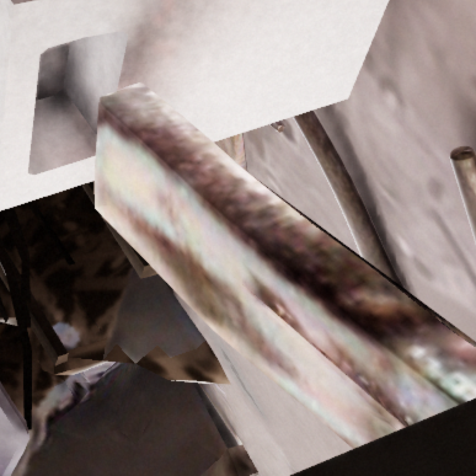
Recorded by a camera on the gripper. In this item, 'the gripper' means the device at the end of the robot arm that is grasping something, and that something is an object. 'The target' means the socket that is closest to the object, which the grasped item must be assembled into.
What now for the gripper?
Tilt the object's back end 11° left and 2° away from the camera, pivoting on its leading end. Shift the object 9.4 mm towards the camera. Then slide it straight in.
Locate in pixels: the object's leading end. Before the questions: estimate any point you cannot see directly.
(113, 141)
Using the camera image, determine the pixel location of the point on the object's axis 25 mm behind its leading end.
(219, 232)
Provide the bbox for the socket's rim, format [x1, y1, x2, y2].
[25, 27, 129, 177]
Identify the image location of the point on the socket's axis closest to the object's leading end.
(85, 117)
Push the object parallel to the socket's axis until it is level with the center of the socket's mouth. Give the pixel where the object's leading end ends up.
(104, 128)
